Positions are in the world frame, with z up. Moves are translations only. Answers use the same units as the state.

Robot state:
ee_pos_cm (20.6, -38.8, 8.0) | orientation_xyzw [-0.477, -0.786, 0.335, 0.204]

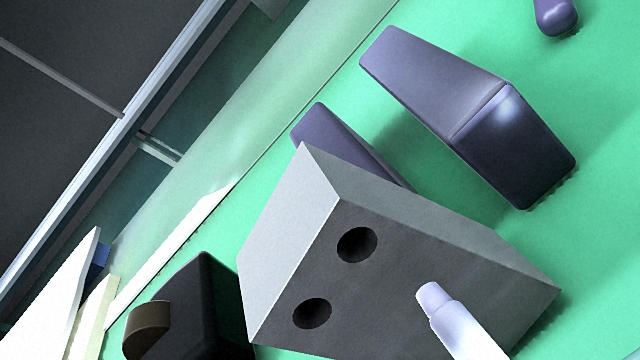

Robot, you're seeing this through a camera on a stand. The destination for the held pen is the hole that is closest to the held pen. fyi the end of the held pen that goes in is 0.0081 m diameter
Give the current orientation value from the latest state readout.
[-0.477, -0.786, 0.335, 0.204]
